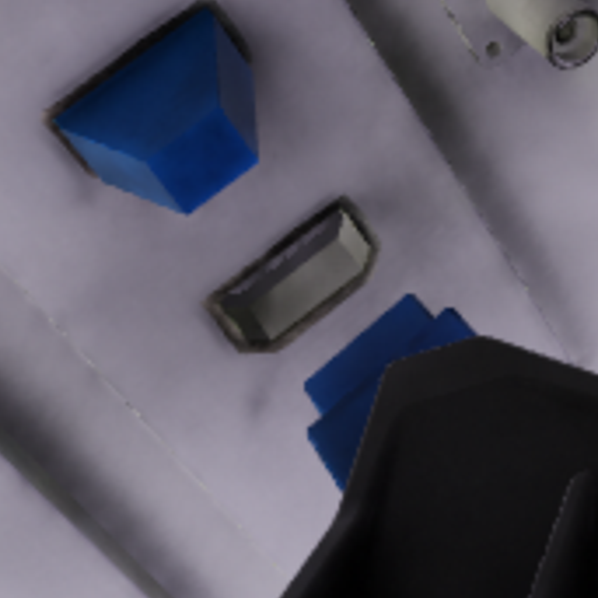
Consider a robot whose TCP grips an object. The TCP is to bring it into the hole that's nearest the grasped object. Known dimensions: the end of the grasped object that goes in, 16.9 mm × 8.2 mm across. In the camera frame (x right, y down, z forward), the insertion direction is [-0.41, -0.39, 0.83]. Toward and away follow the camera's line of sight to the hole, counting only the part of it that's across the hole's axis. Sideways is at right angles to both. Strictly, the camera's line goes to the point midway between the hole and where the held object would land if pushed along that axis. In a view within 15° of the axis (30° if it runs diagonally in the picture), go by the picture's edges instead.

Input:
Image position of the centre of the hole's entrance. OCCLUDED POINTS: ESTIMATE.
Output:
x=299, y=281
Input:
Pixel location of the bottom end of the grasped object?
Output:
x=375, y=359
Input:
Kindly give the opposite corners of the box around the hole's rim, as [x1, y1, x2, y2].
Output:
[221, 211, 370, 344]
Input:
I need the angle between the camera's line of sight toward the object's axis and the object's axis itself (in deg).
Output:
33°
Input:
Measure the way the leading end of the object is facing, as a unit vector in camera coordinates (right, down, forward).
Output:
[-0.30, -0.22, 0.93]
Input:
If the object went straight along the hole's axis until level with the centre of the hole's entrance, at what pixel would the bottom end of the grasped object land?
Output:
x=313, y=276
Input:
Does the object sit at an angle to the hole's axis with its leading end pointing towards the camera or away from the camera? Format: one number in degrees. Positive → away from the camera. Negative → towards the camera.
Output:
13
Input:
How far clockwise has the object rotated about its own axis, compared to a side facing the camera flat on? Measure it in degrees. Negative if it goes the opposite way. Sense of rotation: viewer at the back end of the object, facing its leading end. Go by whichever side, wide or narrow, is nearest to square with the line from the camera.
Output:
-4
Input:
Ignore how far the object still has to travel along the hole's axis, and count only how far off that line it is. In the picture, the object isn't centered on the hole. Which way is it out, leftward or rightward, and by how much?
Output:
Rightward, 1.8 mm
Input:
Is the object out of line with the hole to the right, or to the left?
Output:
right
